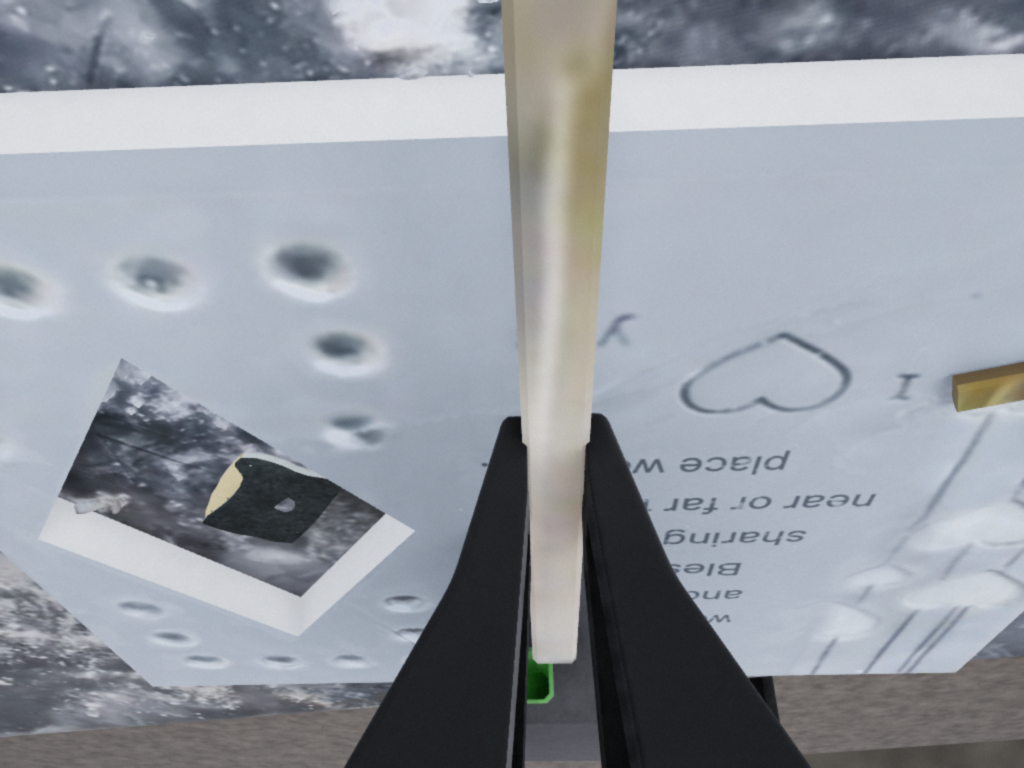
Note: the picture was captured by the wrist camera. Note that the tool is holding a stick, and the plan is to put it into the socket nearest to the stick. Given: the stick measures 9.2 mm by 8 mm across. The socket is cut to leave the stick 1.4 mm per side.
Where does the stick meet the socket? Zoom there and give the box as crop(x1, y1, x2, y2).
crop(450, 538, 680, 768)
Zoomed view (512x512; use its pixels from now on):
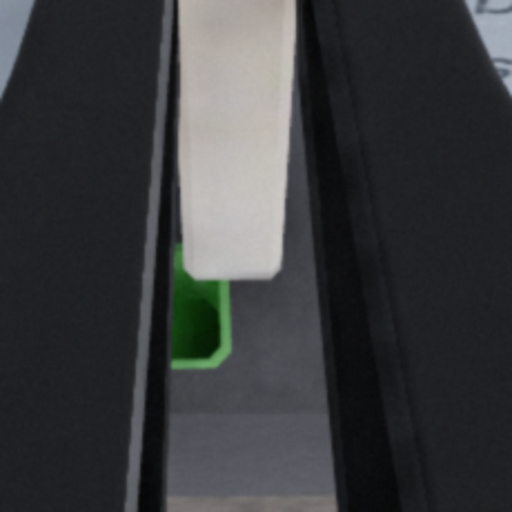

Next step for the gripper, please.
Move the stick 7.2 mm to the left and 2.4 mm toward the viewer. Then guide it straight in.
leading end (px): (231, 238)
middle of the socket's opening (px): (160, 305)
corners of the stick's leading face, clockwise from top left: (183, 198), (278, 197), (281, 279), (184, 279)
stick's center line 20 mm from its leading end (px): (232, 157)
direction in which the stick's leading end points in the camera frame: [0.03, 0.58, 0.81]
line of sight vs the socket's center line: 18 degrees
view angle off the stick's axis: 20 degrees
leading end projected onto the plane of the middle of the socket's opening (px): (230, 280)
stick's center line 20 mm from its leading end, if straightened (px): (233, 160)
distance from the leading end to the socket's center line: 7.6 mm
